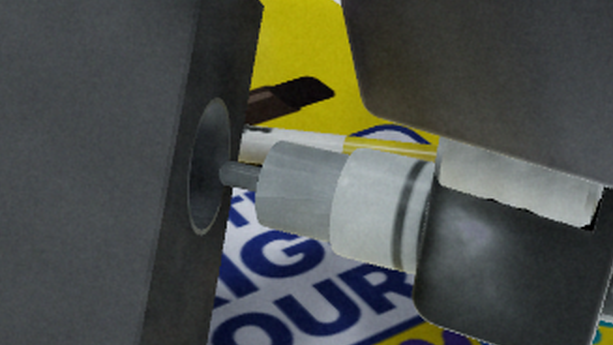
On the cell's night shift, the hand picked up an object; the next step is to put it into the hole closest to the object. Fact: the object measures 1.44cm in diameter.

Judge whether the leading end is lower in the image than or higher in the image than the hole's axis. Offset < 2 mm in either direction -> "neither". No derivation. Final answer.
neither

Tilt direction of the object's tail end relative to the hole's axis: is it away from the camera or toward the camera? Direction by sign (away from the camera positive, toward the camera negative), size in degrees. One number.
-6

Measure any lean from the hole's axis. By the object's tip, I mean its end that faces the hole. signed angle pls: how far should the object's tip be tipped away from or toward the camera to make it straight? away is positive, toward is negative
-6°
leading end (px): x=219, y=171
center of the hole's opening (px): x=210, y=166
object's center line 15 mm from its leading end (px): x=323, y=195
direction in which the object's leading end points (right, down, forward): [-0.93, -0.18, 0.34]
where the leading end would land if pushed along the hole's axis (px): x=210, y=170
